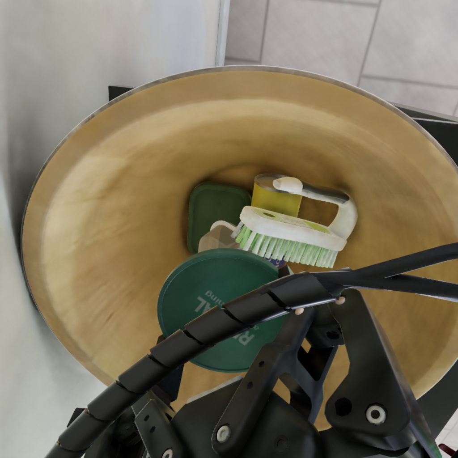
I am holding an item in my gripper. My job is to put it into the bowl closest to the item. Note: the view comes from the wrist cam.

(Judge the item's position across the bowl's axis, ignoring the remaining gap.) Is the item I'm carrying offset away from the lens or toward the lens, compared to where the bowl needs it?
It's offset toward the lens.

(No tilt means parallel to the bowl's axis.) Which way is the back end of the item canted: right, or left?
It's canted right.

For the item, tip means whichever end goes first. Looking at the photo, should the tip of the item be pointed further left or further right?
It should be pointed further right.

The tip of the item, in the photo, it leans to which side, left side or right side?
left

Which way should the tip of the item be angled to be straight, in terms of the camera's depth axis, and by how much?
Toward the camera, 7°

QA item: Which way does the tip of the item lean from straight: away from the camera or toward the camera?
The tip leans 7° away from the camera.

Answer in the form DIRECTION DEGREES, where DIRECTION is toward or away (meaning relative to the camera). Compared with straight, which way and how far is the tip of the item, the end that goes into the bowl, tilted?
away 7

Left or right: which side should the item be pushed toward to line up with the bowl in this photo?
right
